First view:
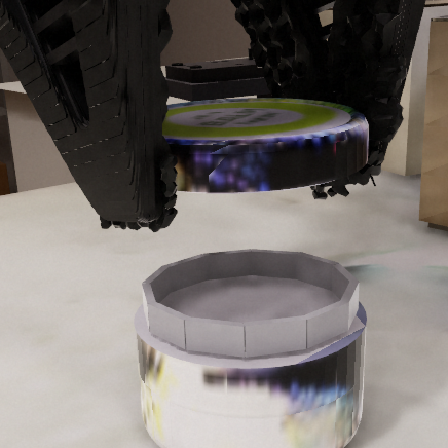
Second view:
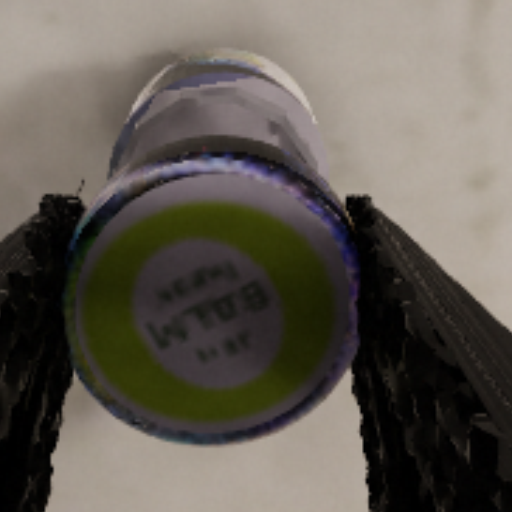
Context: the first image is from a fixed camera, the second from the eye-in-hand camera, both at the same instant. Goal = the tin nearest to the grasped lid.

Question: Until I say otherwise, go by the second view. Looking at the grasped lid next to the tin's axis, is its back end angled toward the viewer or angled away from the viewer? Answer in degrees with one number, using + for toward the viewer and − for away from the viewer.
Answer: +1.1

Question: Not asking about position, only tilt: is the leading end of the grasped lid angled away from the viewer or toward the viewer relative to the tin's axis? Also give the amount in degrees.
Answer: away, 1.1°

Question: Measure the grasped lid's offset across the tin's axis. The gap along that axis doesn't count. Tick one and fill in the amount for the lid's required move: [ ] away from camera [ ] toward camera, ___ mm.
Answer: Toward camera, 2.5 mm

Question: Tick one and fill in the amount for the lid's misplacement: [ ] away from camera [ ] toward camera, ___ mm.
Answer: Away from camera, 2.5 mm

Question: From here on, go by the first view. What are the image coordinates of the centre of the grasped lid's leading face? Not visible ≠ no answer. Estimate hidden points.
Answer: [237, 160]

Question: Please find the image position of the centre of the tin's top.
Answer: [248, 281]

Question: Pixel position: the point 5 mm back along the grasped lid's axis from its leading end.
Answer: [236, 128]

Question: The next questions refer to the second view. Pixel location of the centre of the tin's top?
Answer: [216, 195]

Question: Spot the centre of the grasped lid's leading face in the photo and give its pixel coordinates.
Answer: [211, 277]

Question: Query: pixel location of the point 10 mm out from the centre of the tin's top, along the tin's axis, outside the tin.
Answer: [214, 225]

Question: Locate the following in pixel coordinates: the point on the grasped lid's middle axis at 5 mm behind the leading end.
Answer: [210, 299]

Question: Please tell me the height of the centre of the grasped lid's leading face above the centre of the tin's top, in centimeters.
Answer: 1.97 cm

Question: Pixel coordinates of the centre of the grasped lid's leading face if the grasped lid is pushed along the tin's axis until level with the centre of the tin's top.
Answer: [215, 209]

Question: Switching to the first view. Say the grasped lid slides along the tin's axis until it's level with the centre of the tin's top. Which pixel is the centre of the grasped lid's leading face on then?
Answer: [240, 277]
